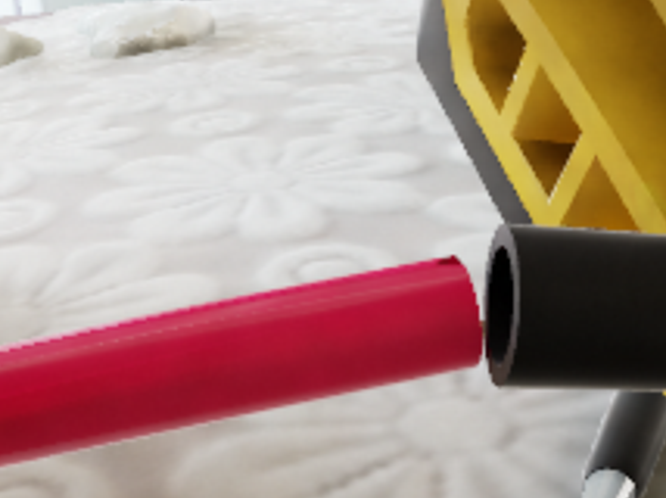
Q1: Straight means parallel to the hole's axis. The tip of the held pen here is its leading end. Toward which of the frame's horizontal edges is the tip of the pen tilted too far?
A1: Toward the top edge
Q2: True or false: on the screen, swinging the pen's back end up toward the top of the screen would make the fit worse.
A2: False
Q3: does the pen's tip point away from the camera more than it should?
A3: yes
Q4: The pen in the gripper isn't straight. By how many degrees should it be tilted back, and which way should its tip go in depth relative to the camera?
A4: 4°, tip toward the camera
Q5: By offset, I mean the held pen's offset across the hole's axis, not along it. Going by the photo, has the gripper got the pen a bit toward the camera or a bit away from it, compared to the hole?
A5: A bit away from the camera, 2.1 mm.
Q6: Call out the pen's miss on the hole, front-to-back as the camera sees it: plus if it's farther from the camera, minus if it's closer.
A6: +2.1 mm
